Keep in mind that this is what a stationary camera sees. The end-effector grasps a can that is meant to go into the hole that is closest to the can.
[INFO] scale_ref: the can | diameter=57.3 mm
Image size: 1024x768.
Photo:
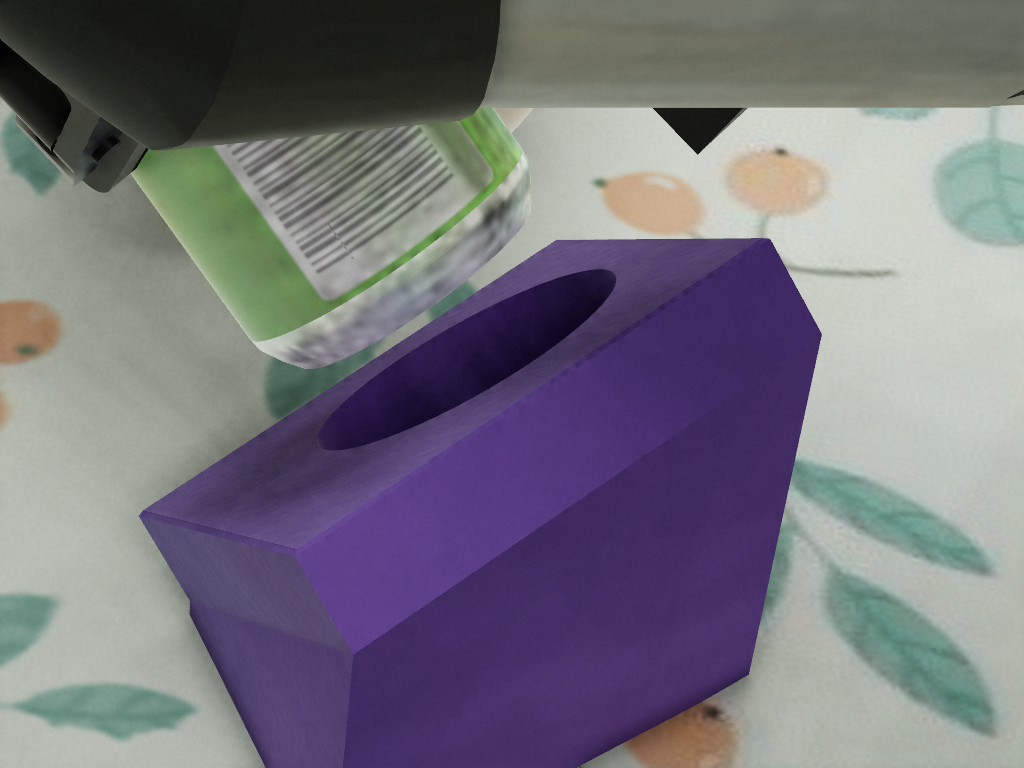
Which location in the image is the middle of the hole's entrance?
(465, 358)
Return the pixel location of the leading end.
(416, 286)
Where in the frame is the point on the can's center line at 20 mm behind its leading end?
(350, 192)
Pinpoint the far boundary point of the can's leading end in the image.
(403, 264)
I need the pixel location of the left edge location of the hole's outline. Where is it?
(316, 443)
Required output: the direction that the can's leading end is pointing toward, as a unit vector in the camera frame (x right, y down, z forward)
[0.56, 0.80, 0.22]
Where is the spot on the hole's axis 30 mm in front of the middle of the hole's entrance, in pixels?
(380, 209)
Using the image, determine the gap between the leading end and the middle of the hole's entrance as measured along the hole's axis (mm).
15
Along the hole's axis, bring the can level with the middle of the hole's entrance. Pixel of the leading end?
(457, 359)
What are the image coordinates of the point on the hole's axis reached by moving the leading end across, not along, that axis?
(423, 285)
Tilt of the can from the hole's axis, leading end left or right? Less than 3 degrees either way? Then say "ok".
Right
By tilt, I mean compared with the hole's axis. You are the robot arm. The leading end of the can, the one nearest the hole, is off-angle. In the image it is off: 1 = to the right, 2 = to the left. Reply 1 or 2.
1
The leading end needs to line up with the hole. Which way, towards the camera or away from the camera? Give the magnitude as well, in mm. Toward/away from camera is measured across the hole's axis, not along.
3 mm towards
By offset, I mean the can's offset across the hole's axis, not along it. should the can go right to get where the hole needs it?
yes
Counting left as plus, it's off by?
1 mm
